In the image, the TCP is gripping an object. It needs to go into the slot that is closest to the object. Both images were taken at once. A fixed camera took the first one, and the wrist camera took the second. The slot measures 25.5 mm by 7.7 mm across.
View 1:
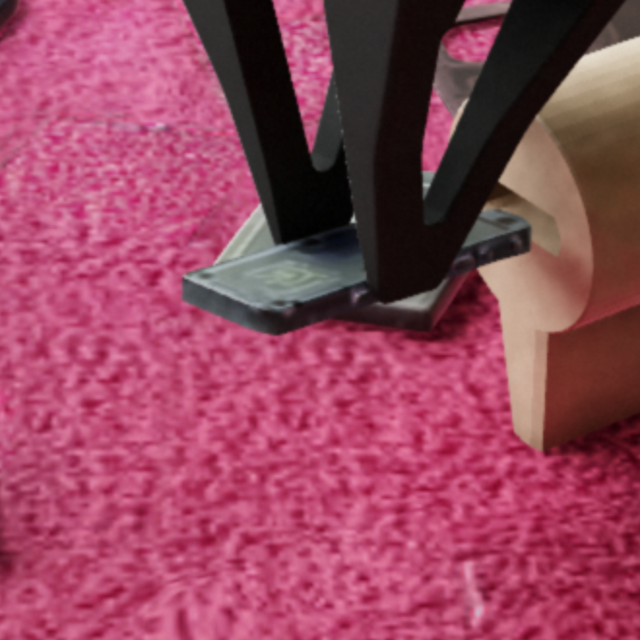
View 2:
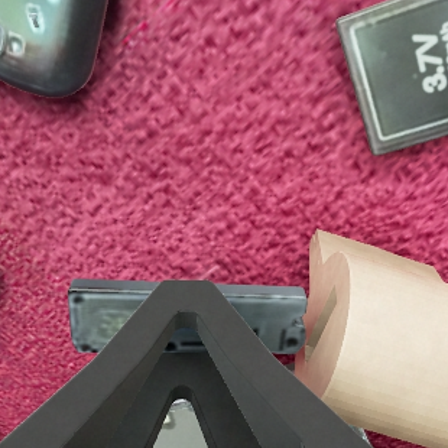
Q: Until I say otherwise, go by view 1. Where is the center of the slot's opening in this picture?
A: [518, 213]
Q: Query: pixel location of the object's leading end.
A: [497, 218]
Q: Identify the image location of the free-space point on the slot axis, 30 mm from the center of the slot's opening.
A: [377, 264]
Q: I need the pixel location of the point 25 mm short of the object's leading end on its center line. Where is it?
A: [399, 250]
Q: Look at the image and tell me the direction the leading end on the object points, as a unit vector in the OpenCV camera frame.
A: [0.64, -0.22, 0.73]
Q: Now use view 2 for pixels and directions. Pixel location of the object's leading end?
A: [306, 321]
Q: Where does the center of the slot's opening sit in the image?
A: [319, 326]
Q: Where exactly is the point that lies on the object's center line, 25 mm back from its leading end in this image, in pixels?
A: [220, 320]
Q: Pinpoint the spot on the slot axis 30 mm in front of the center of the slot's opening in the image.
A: [220, 296]
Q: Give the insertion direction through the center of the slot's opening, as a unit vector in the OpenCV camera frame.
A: [0.95, 0.30, 0.04]
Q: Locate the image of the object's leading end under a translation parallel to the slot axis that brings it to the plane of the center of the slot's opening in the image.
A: [320, 325]
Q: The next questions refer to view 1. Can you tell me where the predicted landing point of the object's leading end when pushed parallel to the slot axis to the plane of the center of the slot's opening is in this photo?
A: [517, 211]
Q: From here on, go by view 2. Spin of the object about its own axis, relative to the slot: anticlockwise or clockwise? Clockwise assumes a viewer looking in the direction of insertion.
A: Anticlockwise
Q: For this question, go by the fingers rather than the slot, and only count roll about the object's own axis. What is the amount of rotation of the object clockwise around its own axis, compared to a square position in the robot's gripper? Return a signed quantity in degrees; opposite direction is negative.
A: -4
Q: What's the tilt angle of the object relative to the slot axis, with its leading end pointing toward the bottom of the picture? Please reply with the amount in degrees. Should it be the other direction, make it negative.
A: -15
